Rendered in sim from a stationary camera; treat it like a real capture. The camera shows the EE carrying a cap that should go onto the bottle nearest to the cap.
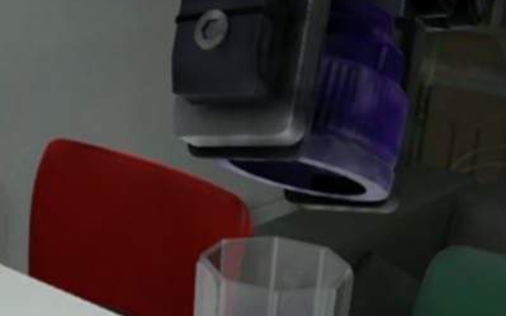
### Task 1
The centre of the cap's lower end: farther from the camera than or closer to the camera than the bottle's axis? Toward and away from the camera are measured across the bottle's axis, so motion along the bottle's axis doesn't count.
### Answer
Farther

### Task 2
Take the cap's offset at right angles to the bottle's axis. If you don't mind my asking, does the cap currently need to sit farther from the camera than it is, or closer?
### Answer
closer

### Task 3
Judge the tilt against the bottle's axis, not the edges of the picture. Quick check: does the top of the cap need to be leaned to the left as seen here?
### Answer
Yes.

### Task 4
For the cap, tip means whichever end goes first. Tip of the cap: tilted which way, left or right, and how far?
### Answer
8° to the left

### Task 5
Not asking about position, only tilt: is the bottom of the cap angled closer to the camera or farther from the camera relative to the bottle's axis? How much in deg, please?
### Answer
Closer, 26°
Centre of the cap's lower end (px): [296, 176]
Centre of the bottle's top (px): [277, 262]
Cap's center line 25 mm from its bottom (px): [329, 35]
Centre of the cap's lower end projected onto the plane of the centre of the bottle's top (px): [289, 250]
